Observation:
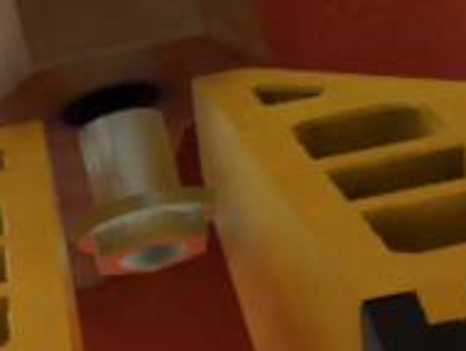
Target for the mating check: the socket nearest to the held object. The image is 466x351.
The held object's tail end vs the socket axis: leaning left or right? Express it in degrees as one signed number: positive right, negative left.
-1

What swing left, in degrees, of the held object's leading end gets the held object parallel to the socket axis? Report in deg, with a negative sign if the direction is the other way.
1

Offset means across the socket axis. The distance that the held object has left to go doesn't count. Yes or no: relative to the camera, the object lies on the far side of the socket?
No

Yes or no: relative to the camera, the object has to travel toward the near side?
No
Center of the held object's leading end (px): (120, 124)
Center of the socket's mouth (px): (110, 105)
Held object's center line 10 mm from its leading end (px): (146, 225)
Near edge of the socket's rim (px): (105, 88)
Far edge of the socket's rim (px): (114, 121)
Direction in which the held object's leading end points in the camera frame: [-0.21, -0.93, 0.30]
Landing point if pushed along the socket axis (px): (111, 95)
